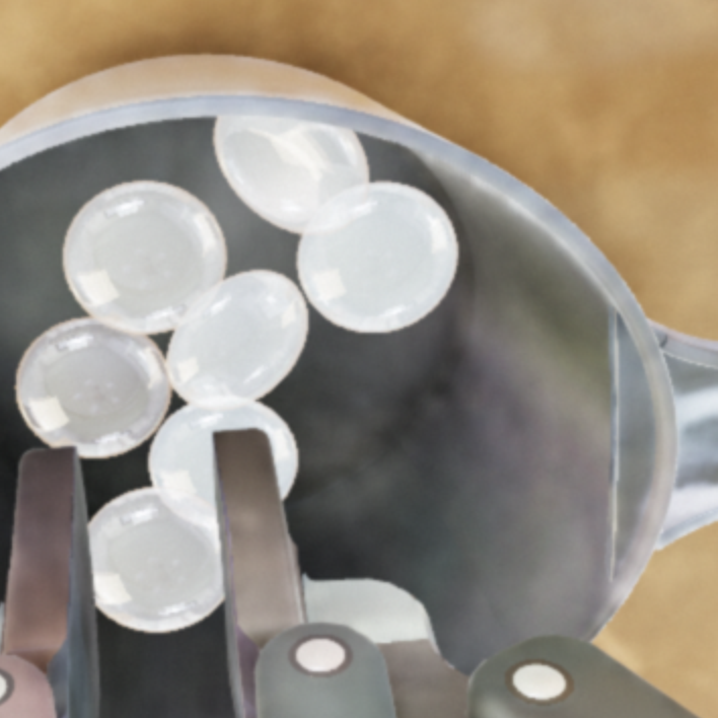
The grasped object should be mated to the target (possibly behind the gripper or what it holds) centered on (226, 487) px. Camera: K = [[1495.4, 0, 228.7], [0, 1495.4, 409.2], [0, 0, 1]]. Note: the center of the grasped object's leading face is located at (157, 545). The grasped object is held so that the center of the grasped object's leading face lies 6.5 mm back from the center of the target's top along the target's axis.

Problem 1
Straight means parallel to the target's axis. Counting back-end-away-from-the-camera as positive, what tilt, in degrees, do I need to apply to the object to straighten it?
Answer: 7 degrees

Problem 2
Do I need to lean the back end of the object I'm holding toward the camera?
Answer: No.

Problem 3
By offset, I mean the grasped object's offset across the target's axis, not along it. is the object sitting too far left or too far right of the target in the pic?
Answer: too far left

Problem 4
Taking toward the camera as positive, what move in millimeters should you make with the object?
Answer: 3 mm
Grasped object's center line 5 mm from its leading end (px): (158, 567)
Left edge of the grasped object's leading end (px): (84, 552)
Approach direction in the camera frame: [-0.07, -0.53, 0.84]
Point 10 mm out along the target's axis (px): (232, 535)
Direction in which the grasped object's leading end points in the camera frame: [-0.07, -0.43, 0.90]
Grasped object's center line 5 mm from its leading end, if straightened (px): (158, 571)
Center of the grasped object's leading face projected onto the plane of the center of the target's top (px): (155, 514)
